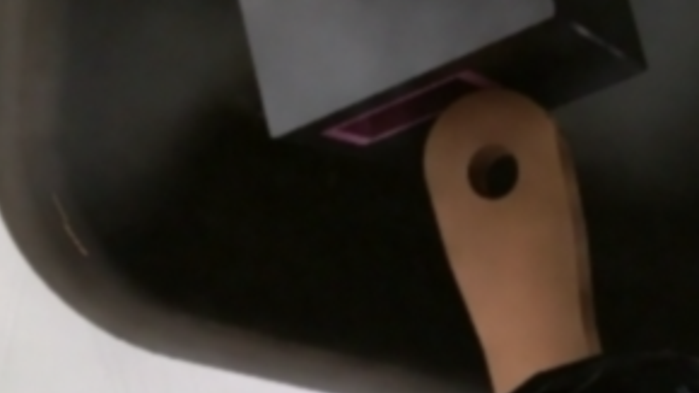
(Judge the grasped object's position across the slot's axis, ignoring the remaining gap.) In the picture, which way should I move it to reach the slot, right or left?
left

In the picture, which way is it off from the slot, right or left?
right

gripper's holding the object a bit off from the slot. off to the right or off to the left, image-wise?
to the right

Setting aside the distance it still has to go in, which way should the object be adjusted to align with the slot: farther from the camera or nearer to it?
Farther

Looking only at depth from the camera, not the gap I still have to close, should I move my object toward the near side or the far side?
Toward the far side.

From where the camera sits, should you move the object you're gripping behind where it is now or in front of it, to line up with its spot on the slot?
Behind

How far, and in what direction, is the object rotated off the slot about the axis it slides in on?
10 degrees clockwise
